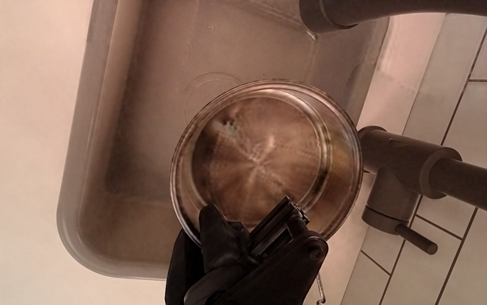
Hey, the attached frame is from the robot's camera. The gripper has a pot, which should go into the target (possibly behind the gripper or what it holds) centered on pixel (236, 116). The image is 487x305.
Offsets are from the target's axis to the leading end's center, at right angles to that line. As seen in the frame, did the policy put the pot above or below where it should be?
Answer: Below

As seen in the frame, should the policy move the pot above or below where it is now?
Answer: Above

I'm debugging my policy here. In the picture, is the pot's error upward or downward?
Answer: Downward

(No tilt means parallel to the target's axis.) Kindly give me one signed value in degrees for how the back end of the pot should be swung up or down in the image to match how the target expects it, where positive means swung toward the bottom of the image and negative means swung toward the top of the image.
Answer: -2.8°

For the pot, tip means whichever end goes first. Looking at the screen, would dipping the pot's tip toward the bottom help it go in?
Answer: Yes

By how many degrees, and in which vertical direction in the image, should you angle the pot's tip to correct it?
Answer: 2.8° down

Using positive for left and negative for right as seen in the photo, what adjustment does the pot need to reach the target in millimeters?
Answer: +4.6 mm

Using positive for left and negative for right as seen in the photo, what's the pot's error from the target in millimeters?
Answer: -4.6 mm

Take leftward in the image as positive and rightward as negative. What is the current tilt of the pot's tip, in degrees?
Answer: -5.3°

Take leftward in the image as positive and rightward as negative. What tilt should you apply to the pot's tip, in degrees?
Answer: 5.3°

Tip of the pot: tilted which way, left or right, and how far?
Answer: 5.3° to the right
